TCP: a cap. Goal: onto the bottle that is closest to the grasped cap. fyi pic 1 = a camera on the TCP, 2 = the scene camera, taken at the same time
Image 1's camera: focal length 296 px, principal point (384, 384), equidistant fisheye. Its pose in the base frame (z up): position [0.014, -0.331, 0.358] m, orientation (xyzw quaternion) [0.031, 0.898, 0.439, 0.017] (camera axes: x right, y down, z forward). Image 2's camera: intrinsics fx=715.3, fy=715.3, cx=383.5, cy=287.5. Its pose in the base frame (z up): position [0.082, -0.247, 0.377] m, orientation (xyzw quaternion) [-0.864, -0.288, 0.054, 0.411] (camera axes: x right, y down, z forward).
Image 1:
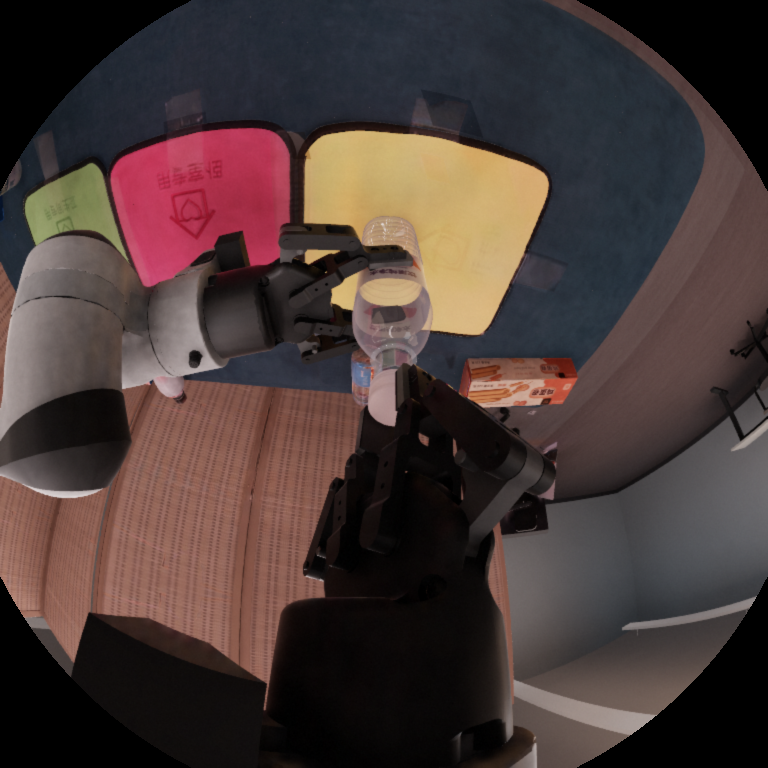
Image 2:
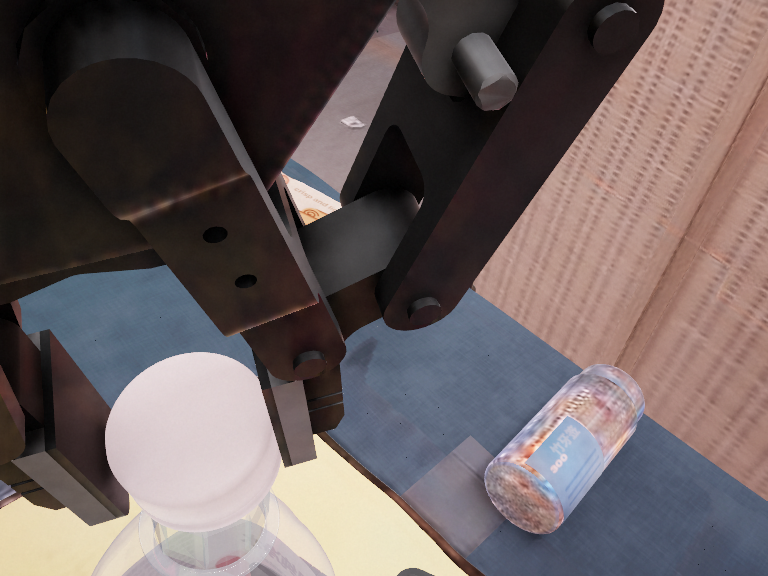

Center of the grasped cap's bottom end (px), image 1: (394, 390)
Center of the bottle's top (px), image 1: (394, 378)
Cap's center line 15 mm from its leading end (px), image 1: (394, 405)
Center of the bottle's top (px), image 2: (208, 481)
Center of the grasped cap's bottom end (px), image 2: (206, 455)
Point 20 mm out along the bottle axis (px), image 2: (206, 425)
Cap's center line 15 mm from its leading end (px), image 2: (189, 426)
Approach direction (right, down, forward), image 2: [-0.14, 0.74, 0.66]
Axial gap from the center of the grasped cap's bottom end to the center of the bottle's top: 9.8 mm
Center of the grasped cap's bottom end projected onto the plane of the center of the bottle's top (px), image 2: (206, 481)
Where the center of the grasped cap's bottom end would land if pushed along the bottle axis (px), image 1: (394, 377)
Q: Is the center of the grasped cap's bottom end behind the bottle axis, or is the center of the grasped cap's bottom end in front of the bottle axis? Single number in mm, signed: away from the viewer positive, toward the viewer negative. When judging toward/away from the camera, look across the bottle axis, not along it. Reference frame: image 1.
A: -0.2
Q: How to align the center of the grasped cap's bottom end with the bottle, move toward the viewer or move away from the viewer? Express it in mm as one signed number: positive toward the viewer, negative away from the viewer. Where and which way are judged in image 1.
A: -0.2
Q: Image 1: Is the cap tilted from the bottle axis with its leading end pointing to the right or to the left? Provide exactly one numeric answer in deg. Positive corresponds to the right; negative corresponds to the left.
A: 1
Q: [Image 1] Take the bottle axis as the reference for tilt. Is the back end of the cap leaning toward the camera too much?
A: Yes
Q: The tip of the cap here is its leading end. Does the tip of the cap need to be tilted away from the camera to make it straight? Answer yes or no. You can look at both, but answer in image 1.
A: no
